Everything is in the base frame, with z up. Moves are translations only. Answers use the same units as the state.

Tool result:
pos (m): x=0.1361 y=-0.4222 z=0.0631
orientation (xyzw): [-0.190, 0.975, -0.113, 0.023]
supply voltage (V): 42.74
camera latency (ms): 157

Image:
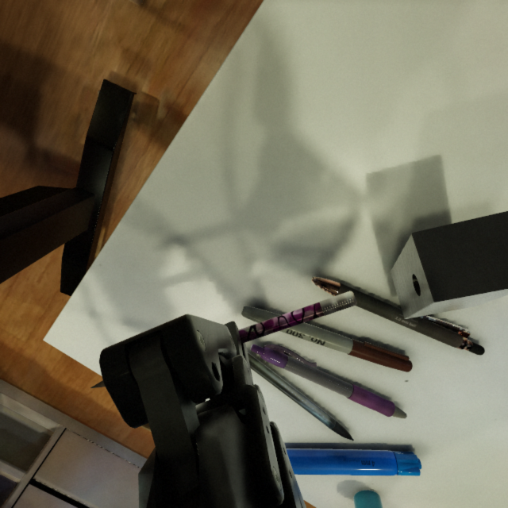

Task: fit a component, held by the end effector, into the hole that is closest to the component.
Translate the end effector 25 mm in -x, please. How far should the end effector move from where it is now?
x=-0.0250 y=0.0000 z=0.0000
